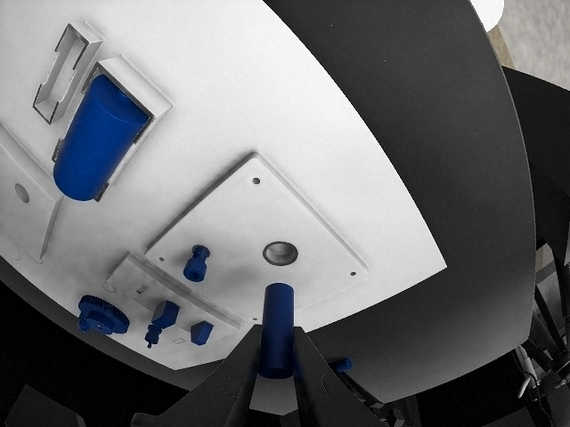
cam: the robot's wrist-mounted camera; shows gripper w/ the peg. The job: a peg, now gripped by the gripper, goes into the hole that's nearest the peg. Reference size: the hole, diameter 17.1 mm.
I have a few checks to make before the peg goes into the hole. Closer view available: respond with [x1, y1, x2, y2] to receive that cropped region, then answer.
[160, 210, 370, 420]
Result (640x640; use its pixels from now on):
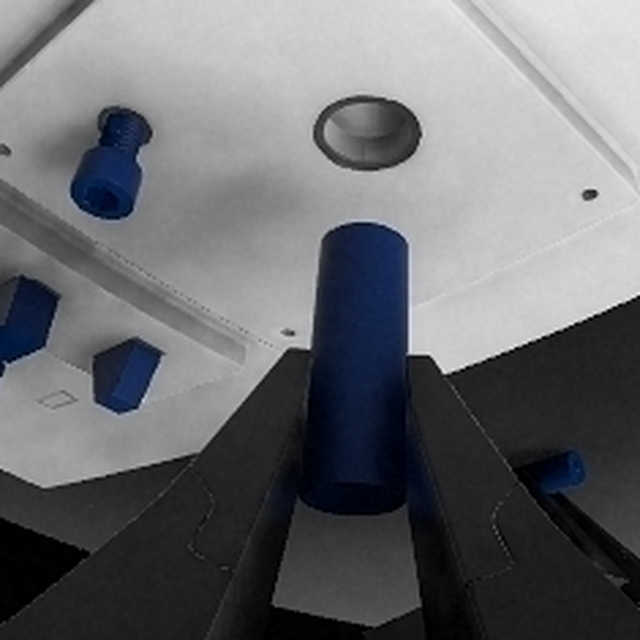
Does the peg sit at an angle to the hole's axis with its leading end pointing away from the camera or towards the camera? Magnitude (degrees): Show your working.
Leading end at [364, 246]
30 mm back along its center line: [357, 393]
If it were straight, that would be at [358, 392]
The difference has a component of 0.6 px away from the camera
At about 2.63 px/mm, that's 0.6 / 2.63 = 0.2 mm
Its tail end leans asin(0.2 / 30) = 0° that way
=> 0°
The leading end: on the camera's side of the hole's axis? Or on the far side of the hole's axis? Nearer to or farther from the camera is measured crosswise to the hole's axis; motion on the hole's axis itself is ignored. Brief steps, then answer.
Leading end at [364, 246], hole at [367, 134]
Gap along the axis ≈ 21.7 mm
Pushed straight in, it lands at [367, 160]
Its miss has a component of 25.4 px away from the camera
Scale that way ≈ 3.44 px/mm
Offset = 25.4 / 3.44 = 7.4 mm
=> Far side
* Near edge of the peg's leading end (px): [365, 220]
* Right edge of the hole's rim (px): [411, 136]
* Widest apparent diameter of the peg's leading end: 89 px
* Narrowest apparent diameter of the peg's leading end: 51 px
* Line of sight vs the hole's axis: 46°
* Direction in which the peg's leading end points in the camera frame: [0.03, -0.61, 0.79]
